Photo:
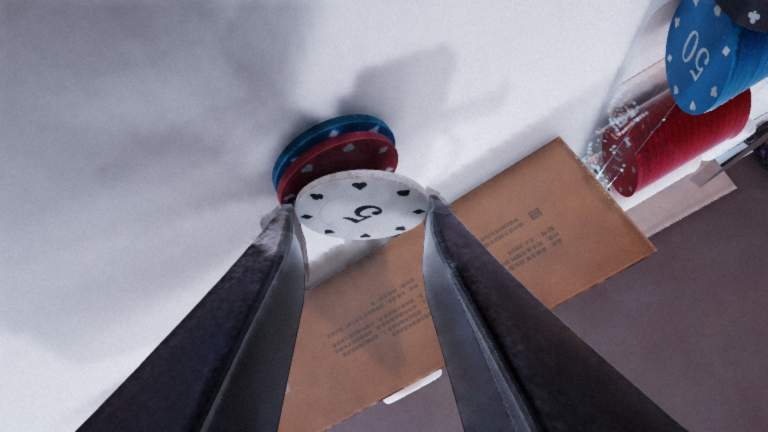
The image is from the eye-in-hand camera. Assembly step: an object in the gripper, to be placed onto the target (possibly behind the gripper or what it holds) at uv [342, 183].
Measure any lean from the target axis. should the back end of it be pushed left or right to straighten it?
right
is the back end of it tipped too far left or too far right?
left
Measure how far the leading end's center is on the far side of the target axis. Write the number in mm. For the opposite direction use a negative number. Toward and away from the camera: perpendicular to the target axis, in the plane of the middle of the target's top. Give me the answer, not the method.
-0.1
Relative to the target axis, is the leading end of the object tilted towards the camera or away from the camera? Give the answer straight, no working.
Away
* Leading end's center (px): x=363, y=205
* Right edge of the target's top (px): x=399, y=154
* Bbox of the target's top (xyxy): [280, 138, 399, 220]
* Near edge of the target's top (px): x=323, y=150
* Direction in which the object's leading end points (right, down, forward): [-0.05, -0.90, 0.44]
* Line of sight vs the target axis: 60°
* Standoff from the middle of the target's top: 9.8 mm
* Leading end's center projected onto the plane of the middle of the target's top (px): x=349, y=179
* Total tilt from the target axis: 23°
